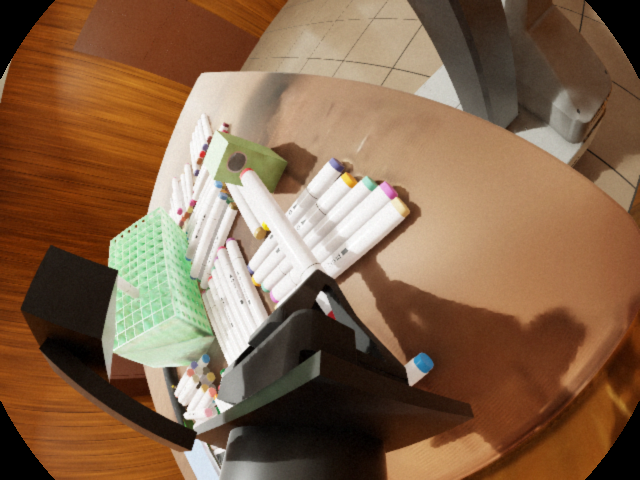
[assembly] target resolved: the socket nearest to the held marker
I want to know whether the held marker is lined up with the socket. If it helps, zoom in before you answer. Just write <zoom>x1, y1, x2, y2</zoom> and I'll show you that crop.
<zoom>190, 130, 290, 230</zoom>
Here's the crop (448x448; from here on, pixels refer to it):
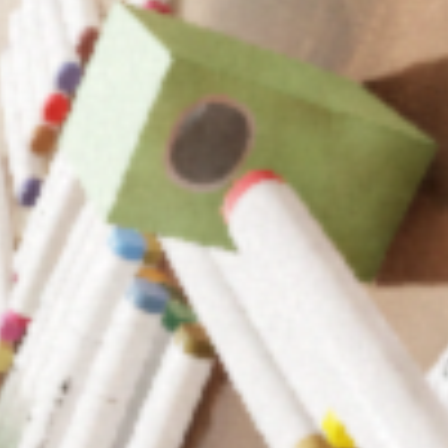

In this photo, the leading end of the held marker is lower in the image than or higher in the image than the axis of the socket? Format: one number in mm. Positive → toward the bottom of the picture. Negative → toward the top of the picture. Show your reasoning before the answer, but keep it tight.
Leading end at (252, 197), socket at (210, 144)
Gap along the axis ≈ 21.2 mm
Pushed straight in, it lands at (220, 160)
Its miss has a component of 19.0 px toward the bottom of the picture
Scale that way ≈ 4.06 px/mm
Offset = 19.0 / 4.06 = 4.7 mm
Answer: 4.7

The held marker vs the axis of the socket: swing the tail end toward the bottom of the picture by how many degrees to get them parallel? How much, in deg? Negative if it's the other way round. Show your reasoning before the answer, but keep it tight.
Leading end at (252, 197)
50 mm back along its center line: (352, 351)
If it were straight, that would be at (350, 310)
The difference has a component of 43.2 px toward the bottom of the picture
At about 4.66 px/mm, that's 43.2 / 4.66 = 9.3 mm
Its tail end leans asin(9.3 / 50) = 11° that way, so its leading end points toward the top of the picture
Answer: -11

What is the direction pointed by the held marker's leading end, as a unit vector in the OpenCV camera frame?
[-0.54, -0.71, 0.45]

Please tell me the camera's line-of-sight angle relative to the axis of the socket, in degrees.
28
